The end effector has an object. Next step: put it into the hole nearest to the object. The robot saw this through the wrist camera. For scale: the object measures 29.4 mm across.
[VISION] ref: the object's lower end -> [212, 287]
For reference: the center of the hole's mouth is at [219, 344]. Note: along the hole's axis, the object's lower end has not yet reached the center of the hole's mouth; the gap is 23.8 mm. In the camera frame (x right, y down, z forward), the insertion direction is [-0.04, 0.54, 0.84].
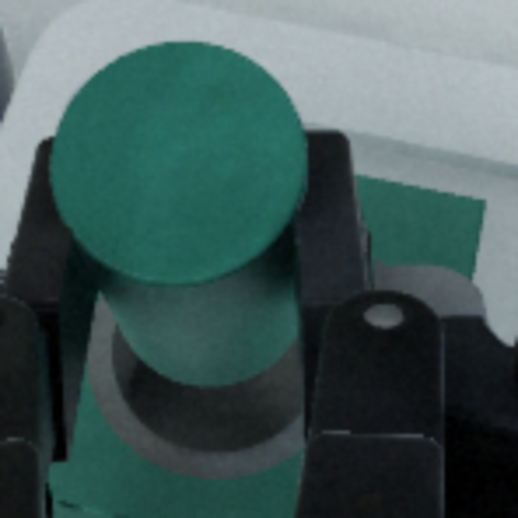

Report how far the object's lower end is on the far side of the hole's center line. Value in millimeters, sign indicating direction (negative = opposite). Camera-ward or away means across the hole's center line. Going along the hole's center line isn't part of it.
1
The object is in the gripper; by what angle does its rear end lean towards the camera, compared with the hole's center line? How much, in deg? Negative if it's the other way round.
7
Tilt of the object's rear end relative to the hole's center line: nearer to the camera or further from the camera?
nearer
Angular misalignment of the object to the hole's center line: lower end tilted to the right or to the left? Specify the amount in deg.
2 degrees right
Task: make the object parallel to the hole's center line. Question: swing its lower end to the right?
no
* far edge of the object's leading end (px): [203, 192]
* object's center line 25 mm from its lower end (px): [201, 241]
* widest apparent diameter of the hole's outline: 216 px
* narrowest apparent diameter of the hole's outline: 206 px
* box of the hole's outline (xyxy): [111, 244, 326, 452]
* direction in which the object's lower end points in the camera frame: [-0.02, 0.43, 0.90]
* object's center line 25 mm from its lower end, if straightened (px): [206, 219]
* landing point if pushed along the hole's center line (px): [217, 341]
